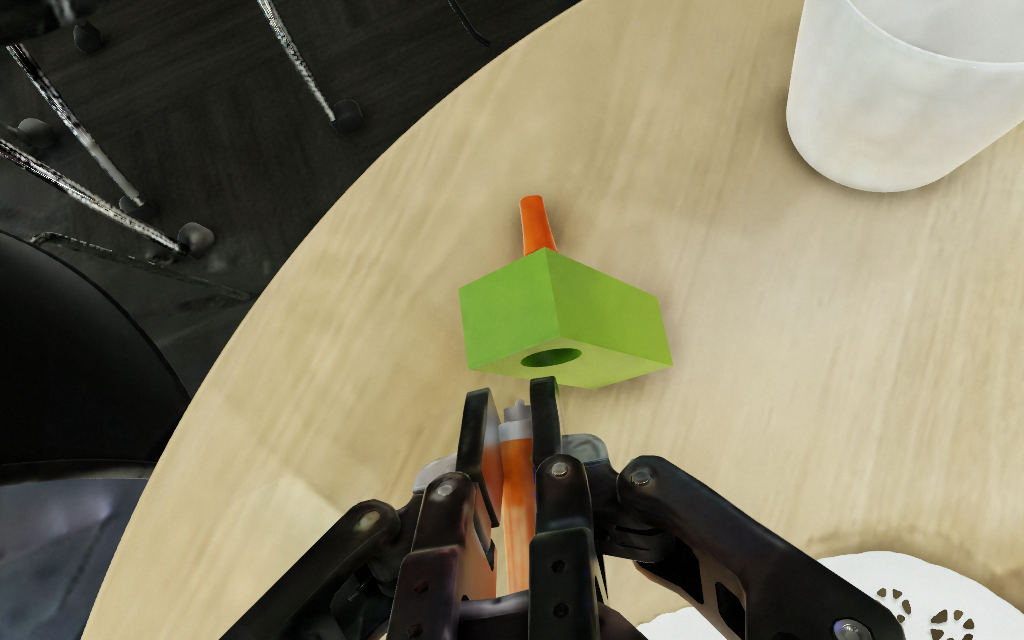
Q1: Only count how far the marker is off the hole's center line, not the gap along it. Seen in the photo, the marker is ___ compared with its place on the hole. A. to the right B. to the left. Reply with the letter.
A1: B
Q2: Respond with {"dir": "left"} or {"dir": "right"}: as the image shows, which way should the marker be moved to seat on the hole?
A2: {"dir": "right"}
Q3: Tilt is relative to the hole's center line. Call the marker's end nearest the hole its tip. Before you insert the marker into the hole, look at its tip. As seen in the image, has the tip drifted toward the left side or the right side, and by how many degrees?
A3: The right side, 4 degrees
